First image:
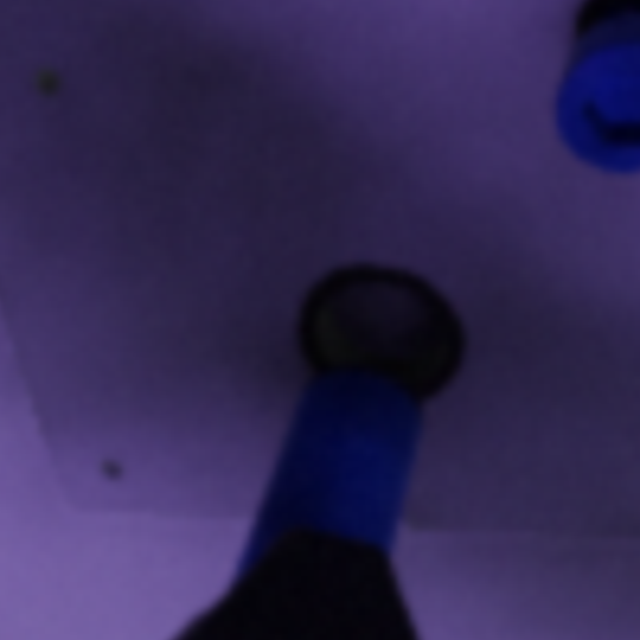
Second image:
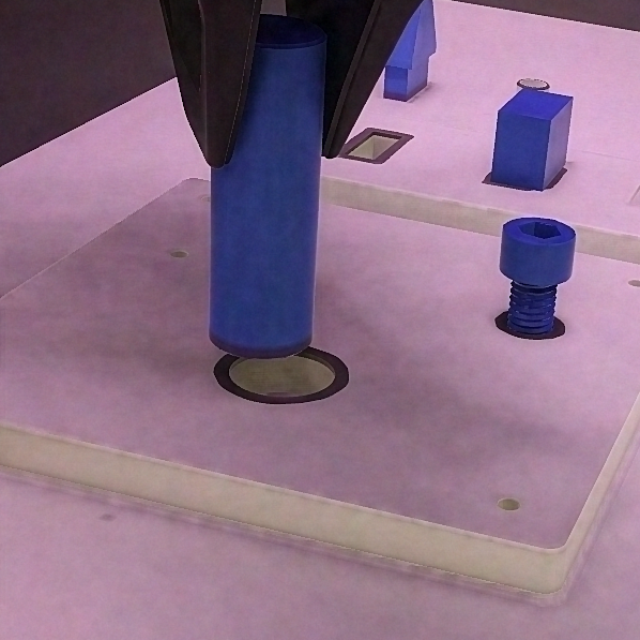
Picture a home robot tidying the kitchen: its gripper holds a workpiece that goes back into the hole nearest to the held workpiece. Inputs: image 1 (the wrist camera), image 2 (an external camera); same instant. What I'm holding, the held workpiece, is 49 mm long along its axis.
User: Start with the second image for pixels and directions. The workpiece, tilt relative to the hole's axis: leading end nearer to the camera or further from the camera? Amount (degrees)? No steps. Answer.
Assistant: Further, 1°
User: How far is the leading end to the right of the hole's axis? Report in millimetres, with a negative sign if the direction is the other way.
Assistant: -4
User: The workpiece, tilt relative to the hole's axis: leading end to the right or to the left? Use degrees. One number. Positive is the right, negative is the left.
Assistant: -1
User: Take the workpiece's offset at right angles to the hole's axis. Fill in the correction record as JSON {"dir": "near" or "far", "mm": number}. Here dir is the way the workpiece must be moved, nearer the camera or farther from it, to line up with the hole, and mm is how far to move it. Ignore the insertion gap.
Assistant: {"dir": "far", "mm": 5}
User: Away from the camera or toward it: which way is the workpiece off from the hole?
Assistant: toward
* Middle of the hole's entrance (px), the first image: (380, 339)
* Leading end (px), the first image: (361, 412)
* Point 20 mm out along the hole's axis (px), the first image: (346, 432)
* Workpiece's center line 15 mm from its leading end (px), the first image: (337, 489)
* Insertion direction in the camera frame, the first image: [0.27, -0.61, 0.74]
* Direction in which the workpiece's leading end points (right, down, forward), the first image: [0.25, -0.63, 0.74]
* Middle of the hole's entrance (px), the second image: (282, 372)
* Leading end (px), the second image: (260, 338)
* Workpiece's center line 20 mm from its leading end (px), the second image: (264, 220)
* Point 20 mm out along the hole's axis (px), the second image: (285, 259)
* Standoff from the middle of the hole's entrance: 8 mm
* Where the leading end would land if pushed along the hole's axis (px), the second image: (259, 385)
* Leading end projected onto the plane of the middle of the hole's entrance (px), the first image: (374, 375)
